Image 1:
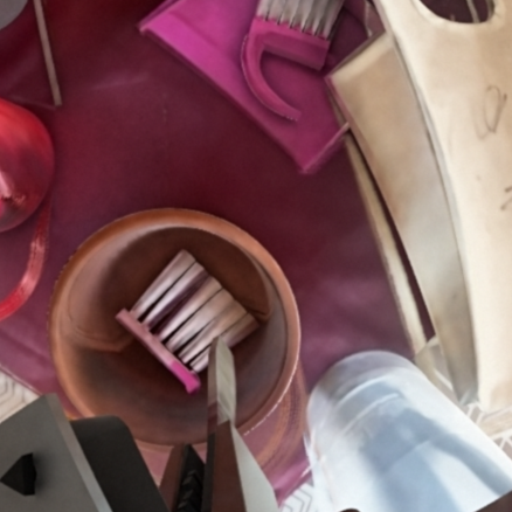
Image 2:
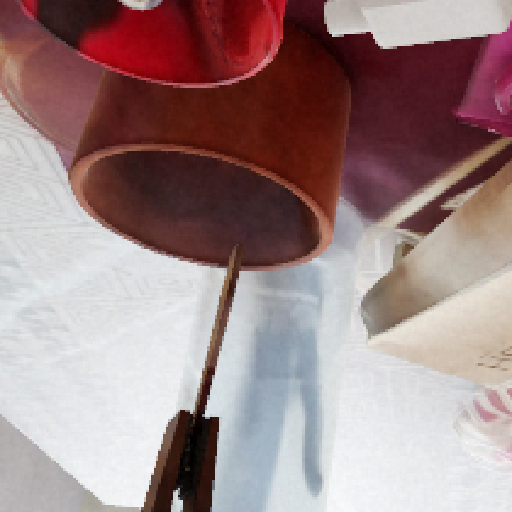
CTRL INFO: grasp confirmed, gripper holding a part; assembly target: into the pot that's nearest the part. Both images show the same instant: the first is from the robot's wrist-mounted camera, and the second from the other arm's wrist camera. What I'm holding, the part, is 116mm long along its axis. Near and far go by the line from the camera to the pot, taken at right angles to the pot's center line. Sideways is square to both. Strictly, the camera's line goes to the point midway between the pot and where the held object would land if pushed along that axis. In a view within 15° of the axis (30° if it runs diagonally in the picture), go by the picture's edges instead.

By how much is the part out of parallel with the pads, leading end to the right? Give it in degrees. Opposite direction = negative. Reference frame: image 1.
2
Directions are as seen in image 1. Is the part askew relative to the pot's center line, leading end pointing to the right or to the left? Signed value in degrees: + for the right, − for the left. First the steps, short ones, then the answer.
Leading end at (223,346)
50 mm back along its center line: (222,395)
If it were straight, that would be at (219,388)
The difference has a component of 4.8 px to the right
At about 2.74 px/mm, that's 4.8 / 2.74 = 1.8 mm
Its back end leans asin(1.8 / 50) = 2° that way, so its leading end points to the left
Answer: -2
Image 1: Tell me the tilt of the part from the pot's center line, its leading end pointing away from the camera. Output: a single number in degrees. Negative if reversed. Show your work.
Leading end at (223,346)
50 mm back along its center line: (222,395)
If it were straight, that would be at (219,388)
The difference has a component of 6.2 px further from the camera
At about 2.53 px/mm, that's 6.2 / 2.53 = 2.5 mm
Its back end leans asin(2.5 / 50) = 3° that way, so its leading end points nearer to the camera
Answer: -3
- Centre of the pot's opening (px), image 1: (168,341)
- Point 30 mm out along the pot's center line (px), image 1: (158,362)
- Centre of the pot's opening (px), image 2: (204,213)
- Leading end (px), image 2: (238,247)
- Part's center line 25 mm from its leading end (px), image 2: (227,292)
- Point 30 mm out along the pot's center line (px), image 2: (191,268)
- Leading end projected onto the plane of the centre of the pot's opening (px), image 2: (240,238)
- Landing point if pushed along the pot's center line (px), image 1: (223,343)
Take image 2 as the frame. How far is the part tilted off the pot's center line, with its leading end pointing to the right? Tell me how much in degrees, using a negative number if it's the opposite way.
1
